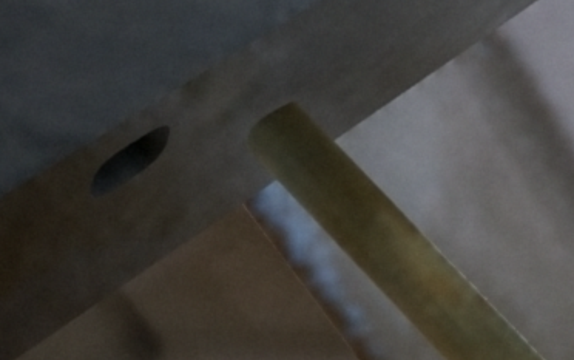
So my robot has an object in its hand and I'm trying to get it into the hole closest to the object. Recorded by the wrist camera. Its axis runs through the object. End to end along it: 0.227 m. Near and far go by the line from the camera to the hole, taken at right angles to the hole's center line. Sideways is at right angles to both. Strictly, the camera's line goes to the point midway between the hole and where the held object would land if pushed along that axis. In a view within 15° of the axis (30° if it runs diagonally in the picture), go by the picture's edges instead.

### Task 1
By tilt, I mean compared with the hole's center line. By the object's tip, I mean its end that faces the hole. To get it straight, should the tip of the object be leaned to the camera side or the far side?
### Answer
Lean it 5° to the camera side.
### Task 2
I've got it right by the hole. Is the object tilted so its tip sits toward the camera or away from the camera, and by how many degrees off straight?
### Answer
Tip away from the camera, 5°
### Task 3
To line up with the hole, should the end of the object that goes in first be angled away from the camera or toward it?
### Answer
toward
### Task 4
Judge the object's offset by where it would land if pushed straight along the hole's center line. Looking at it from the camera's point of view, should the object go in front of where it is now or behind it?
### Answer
front
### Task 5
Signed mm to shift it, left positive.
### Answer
7.8 mm
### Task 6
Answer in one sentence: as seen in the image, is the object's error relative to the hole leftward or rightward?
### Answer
Its error is rightward.
